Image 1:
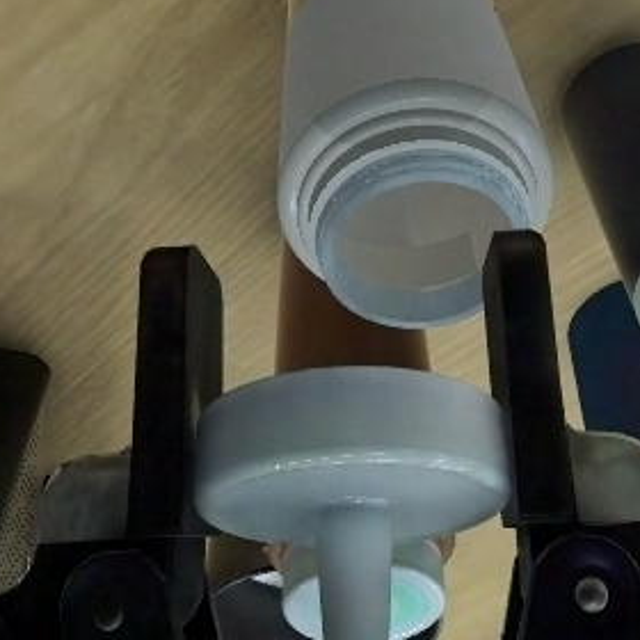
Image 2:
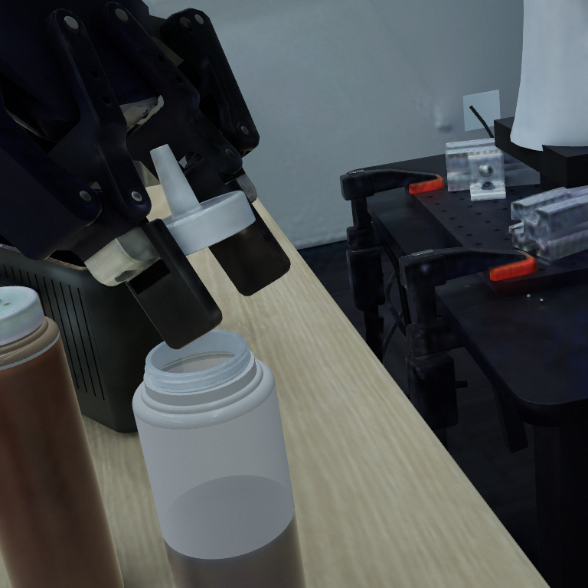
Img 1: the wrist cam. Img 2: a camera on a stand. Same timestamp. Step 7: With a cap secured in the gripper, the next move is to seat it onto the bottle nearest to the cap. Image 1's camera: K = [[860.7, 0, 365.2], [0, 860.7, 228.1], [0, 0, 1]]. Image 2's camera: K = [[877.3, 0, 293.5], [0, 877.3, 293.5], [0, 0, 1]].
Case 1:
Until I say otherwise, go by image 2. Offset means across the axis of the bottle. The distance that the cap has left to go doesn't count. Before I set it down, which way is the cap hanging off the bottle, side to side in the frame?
Right
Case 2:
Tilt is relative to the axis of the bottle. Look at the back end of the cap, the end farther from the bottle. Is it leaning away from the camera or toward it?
Away
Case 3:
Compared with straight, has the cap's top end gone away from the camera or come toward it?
Away
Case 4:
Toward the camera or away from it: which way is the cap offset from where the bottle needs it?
Away
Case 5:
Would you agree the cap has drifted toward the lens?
No
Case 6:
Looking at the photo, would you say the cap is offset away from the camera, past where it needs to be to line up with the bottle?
Yes
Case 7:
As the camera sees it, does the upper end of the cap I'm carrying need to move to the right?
Yes
